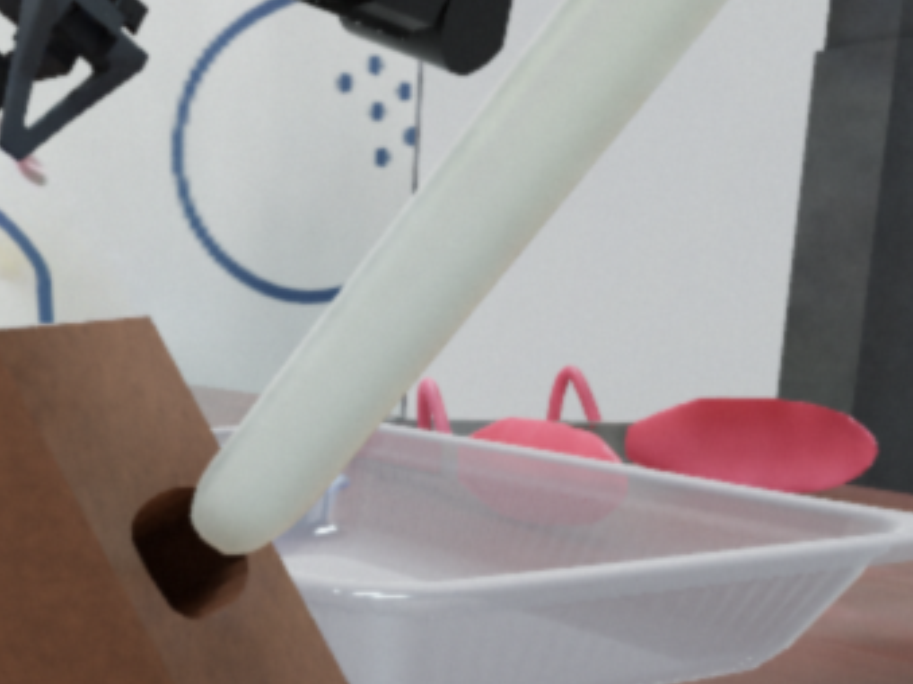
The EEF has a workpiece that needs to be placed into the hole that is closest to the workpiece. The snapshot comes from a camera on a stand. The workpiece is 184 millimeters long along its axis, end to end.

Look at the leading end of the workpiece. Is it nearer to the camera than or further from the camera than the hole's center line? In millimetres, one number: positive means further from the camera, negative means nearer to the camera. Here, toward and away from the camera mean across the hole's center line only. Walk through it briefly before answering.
Leading end at [218, 540], hole at [193, 550]
Gap along the axis ≈ 3.1 mm
Pushed straight in, it lands at [187, 556]
Its miss has a component of 8.8 px nearer to the camera
Scale that way ≈ 4.68 px/mm
Offset = 8.8 / 4.68 = 1.9 mm
Answer: -1.9

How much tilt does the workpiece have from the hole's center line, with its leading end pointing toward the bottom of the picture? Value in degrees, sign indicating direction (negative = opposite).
23

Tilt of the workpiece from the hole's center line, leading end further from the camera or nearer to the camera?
Further
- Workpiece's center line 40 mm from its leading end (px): [550, 112]
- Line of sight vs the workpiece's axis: 68 degrees
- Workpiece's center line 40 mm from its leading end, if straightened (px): [709, 281]
